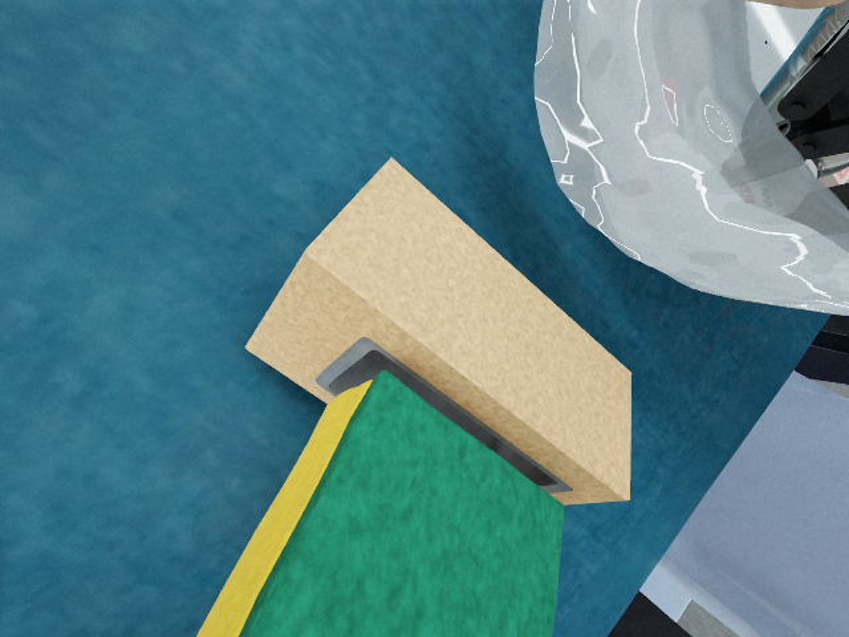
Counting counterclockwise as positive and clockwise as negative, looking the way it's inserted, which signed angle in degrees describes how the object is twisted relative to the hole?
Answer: -3°
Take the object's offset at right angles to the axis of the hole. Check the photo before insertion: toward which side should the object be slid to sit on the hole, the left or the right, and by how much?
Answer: The left, 3.8 mm
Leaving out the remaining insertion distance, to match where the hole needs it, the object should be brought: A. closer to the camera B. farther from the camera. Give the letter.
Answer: B
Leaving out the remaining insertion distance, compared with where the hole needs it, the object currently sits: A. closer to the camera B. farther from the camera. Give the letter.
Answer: A
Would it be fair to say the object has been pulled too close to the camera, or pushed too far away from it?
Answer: pulled
